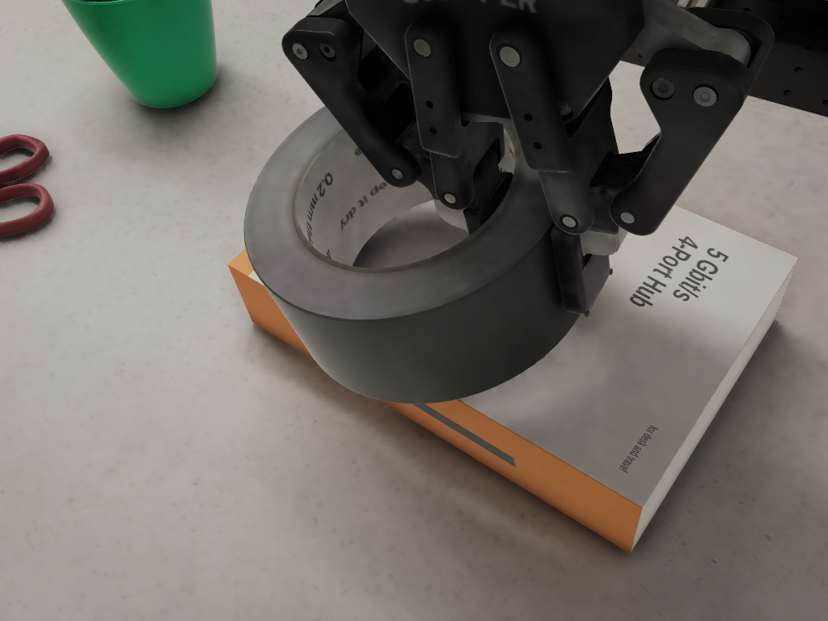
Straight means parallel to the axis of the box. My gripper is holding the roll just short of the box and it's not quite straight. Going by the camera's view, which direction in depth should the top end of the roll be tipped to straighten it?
Toward the camera

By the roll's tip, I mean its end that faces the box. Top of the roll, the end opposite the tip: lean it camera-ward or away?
Camera-ward

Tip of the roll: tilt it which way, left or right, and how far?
10.8° to the left

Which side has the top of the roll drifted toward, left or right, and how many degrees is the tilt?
Left, 10.8°

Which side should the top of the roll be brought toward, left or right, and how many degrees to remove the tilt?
Right, 10.8°

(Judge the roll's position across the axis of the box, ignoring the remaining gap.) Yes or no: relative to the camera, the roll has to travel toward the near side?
No

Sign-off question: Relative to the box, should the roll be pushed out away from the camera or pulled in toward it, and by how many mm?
Out away from the camera, 16.3 mm

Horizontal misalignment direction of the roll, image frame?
left

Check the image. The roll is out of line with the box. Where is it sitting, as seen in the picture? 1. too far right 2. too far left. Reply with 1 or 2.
2
